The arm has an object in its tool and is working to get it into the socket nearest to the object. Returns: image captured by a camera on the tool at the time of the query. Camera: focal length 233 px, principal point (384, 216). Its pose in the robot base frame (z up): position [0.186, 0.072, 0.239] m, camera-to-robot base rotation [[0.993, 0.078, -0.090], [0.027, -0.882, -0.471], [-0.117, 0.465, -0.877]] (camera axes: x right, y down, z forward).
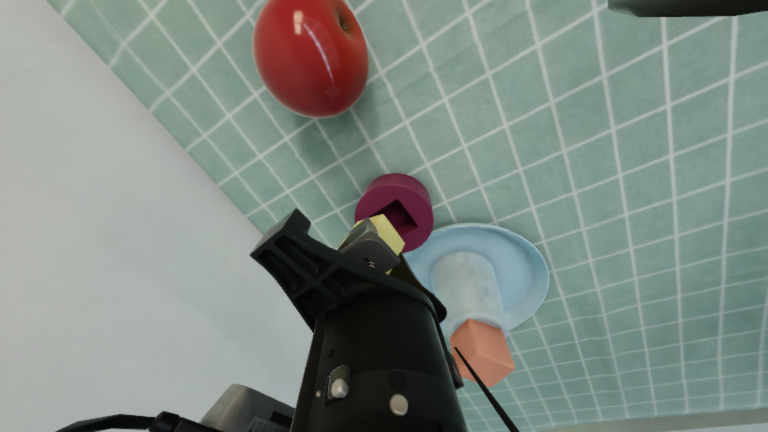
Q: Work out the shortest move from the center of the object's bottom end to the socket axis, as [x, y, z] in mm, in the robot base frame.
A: [8.9, -6.0, 0.0]
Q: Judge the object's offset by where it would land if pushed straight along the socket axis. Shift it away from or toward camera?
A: Away
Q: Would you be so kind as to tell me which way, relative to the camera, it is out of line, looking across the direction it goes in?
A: Toward the camera
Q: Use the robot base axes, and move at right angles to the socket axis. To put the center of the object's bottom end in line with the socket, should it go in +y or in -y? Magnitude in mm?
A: 6.0 mm -y
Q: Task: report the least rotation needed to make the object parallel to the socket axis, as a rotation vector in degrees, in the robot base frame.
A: [-15, 20, 0]
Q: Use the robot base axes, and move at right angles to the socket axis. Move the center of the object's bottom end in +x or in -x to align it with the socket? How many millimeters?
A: 8.9 mm +x
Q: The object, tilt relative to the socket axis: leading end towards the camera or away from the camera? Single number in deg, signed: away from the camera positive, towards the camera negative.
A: -19
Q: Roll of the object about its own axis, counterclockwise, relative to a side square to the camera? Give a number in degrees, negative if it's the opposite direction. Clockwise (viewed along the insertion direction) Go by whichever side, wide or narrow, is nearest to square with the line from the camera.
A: -29
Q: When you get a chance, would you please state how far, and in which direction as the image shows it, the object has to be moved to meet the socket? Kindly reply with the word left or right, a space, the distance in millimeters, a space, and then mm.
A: right 9.6 mm
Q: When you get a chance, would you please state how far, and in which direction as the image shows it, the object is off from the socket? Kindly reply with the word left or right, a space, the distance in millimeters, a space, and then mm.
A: left 9.6 mm
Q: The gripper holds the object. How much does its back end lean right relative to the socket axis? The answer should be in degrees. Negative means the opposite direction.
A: -17
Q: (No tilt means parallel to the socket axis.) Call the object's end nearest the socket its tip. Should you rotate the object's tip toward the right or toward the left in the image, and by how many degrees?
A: Toward the left, 17°
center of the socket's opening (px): (393, 222)
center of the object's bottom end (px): (380, 232)
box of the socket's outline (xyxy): [367, 198, 419, 243]
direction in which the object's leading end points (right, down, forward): [0.44, -0.63, 0.64]
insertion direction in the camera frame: [0.12, -0.47, 0.88]
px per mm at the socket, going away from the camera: 0.9
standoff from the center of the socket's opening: 31.2 mm
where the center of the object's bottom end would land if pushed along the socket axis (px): (384, 216)
